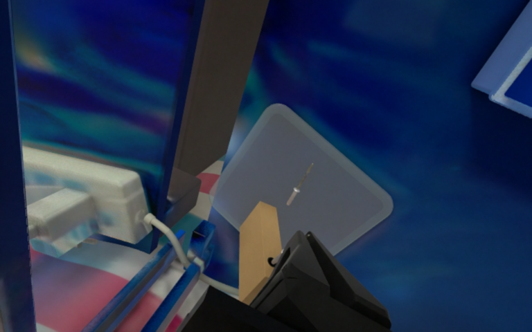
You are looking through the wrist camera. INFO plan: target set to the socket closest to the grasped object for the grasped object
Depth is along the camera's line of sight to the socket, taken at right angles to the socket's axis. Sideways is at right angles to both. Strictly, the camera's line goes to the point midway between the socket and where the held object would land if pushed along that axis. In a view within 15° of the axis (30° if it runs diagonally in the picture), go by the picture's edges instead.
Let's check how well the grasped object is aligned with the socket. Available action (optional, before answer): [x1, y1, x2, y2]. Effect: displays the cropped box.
[230, 210, 330, 310]
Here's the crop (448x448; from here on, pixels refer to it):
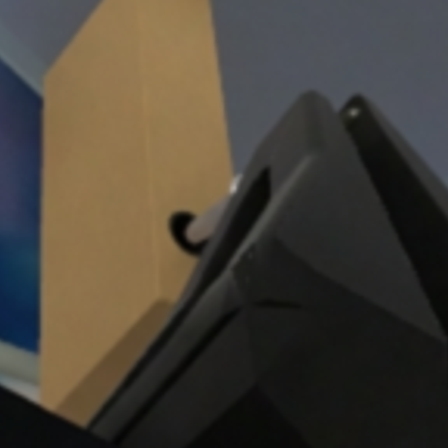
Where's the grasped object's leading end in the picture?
[191, 235]
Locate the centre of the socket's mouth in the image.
[191, 233]
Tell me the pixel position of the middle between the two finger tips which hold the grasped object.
[315, 124]
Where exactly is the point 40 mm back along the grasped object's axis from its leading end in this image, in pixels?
[331, 130]
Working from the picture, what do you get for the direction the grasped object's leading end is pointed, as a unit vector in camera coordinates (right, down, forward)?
[-0.49, 0.59, 0.65]
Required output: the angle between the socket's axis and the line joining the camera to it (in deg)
50°
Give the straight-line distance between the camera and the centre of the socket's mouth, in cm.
23.1 cm
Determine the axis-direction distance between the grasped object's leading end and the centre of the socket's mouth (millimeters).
2 mm
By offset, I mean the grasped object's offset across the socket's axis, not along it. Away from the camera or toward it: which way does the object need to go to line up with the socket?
away
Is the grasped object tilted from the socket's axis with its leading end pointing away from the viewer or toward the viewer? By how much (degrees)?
Away, 12°
